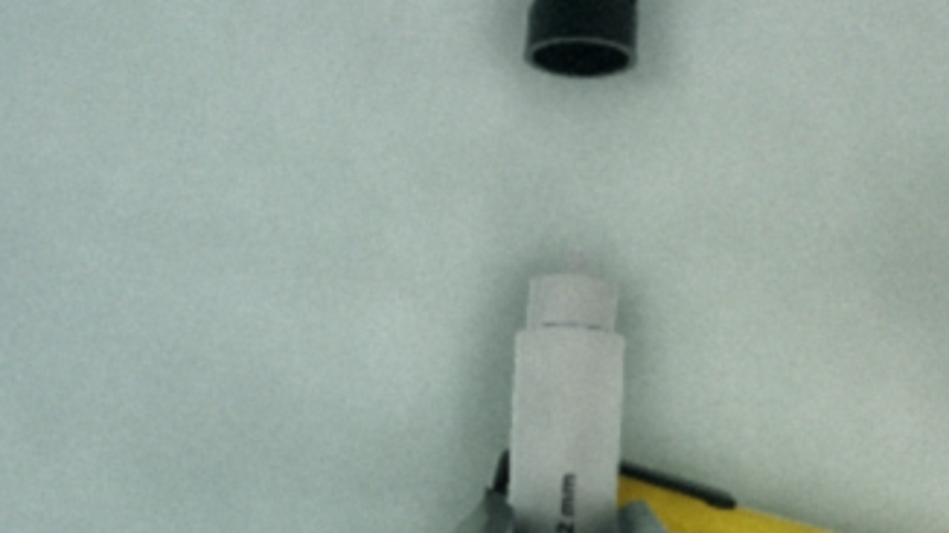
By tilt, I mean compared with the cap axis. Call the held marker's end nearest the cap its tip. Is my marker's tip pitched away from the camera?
Yes.
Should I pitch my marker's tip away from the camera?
No.
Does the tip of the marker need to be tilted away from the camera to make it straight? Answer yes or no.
no
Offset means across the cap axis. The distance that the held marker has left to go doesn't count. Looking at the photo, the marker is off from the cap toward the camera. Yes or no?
No
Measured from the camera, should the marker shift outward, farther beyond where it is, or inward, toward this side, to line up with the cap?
Inward
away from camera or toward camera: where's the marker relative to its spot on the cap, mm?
away from camera, 4.6 mm
